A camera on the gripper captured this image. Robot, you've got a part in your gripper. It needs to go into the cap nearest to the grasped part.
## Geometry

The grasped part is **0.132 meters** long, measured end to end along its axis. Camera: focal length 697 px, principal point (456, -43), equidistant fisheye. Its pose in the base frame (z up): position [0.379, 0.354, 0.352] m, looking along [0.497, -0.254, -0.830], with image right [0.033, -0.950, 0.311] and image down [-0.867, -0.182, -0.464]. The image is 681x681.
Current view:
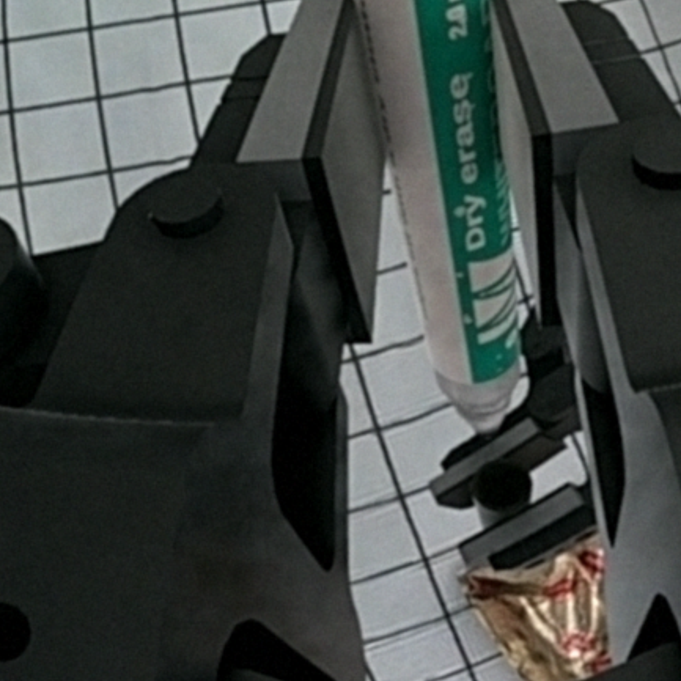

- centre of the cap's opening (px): (501, 484)
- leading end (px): (487, 435)
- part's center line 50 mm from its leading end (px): (467, 303)
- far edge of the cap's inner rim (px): (499, 462)
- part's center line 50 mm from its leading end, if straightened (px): (474, 311)
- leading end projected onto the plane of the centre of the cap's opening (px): (494, 493)
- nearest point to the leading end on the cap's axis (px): (497, 424)

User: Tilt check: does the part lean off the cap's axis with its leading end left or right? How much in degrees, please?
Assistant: right, 1°

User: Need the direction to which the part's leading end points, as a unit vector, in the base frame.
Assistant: [-0.58, -0.36, -0.73]

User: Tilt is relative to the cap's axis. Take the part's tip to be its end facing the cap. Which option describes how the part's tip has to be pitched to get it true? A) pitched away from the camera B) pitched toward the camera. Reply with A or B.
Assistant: A

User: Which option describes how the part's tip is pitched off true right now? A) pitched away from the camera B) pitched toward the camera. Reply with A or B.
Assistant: B

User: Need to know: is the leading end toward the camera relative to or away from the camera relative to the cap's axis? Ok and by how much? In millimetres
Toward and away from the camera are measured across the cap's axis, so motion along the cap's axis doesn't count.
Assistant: toward, 2.5 mm

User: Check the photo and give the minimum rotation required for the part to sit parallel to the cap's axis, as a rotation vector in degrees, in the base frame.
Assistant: [1, -2, 0]

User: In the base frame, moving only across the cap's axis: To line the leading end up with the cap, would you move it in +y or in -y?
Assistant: -y
